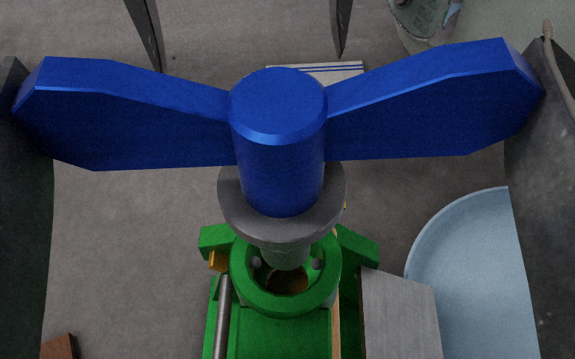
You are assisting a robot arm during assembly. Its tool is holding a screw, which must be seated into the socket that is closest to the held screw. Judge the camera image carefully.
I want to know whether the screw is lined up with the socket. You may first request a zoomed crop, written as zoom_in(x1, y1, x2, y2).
zoom_in(170, 140, 380, 350)
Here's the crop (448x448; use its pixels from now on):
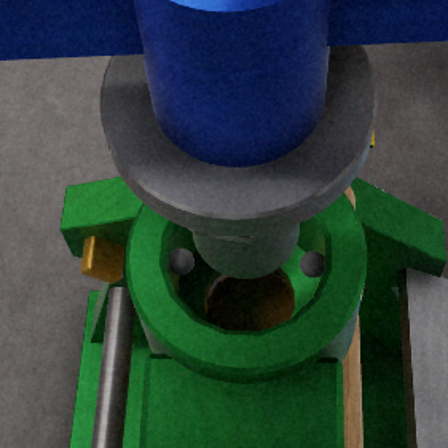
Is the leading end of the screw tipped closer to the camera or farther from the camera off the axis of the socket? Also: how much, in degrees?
0.1° farther
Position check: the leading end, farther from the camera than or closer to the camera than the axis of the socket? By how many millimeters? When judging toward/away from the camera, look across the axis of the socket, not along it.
2 mm closer
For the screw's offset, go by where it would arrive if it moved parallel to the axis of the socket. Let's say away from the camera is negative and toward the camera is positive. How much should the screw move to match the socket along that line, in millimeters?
-2 mm
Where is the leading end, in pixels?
[246, 233]
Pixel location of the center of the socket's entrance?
[245, 250]
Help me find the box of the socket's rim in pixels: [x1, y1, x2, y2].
[164, 179, 326, 330]
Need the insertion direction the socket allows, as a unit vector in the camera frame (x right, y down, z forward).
[0.02, 0.54, 0.84]
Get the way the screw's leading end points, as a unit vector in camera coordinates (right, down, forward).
[0.02, 0.54, 0.84]
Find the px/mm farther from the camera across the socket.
7.6
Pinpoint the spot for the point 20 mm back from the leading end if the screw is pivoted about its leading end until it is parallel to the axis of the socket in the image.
[241, 148]
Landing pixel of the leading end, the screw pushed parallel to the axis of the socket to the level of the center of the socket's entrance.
[248, 265]
